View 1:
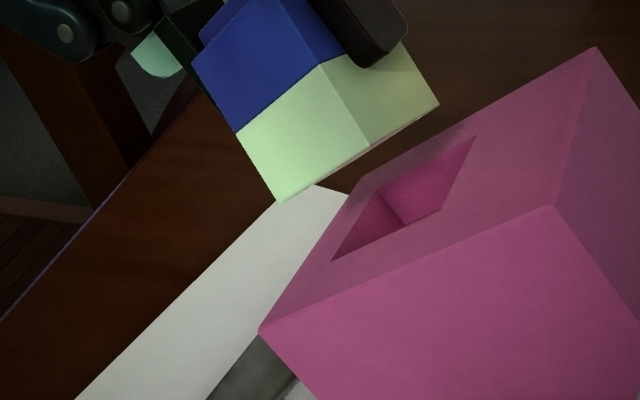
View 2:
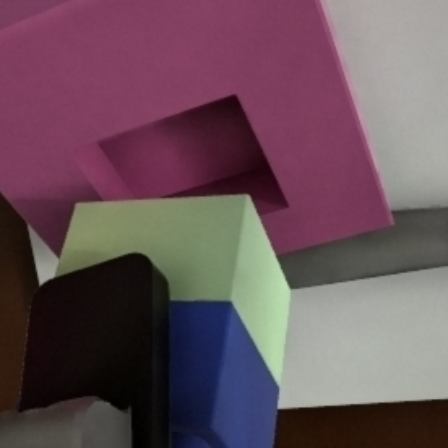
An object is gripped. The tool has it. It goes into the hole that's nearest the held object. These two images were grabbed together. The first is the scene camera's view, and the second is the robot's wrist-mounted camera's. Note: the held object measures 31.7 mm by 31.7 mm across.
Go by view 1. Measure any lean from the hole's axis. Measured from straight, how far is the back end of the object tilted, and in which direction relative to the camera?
13°, away from the camera

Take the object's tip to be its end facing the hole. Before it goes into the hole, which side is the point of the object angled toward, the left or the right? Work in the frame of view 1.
It's angled toward the left.

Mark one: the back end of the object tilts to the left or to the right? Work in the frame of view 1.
right

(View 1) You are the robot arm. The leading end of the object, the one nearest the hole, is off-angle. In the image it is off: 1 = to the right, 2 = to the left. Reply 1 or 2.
2

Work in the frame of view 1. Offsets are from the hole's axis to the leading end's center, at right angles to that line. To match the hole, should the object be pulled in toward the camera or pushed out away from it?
Pulled in

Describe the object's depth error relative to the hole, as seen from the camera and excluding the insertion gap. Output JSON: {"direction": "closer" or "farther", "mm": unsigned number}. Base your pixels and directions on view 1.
{"direction": "farther", "mm": 2.4}

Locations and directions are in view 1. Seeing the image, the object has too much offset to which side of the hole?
The left
